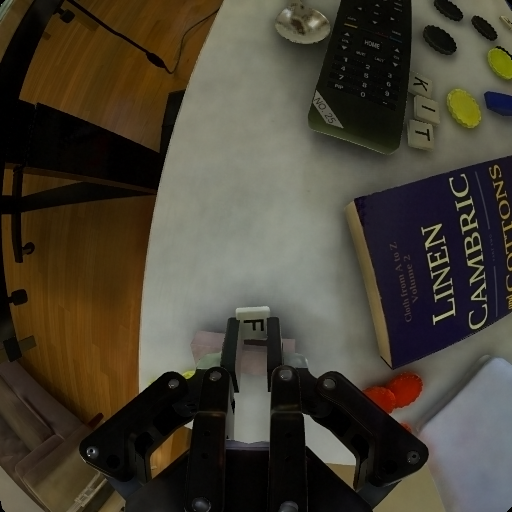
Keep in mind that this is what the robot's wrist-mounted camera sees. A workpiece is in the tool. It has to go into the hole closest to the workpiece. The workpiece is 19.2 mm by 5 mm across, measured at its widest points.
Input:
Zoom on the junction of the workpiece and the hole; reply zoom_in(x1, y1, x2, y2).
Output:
zoom_in(200, 290, 300, 390)
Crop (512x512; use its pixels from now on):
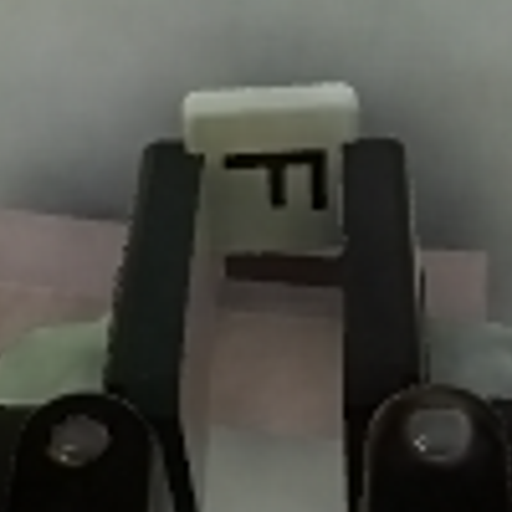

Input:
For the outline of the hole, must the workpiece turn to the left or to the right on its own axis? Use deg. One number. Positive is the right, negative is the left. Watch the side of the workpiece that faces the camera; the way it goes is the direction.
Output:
-14

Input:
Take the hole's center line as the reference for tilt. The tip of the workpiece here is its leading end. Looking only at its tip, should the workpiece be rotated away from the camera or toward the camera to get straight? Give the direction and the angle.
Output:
Away from the camera, 8°

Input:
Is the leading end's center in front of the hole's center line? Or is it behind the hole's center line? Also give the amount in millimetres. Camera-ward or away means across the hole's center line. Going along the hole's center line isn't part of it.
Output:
In front, 5.9 mm

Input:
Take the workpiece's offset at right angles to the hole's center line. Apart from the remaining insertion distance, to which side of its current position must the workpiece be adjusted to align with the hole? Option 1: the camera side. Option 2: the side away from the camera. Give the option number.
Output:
2

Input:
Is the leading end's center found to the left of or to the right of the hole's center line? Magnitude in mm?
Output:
Left, 2.4 mm
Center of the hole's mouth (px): (297, 269)
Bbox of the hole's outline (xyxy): [213, 247, 380, 291]
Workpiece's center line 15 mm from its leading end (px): (271, 130)
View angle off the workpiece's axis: 58°
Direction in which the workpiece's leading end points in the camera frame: [0.03, 0.97, 0.23]
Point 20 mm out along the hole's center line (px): (292, 140)
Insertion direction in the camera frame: [0.03, 0.93, 0.37]
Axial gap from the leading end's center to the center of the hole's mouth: 9.4 mm
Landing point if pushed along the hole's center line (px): (278, 302)
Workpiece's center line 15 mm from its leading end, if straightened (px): (270, 140)
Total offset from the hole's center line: 6.4 mm
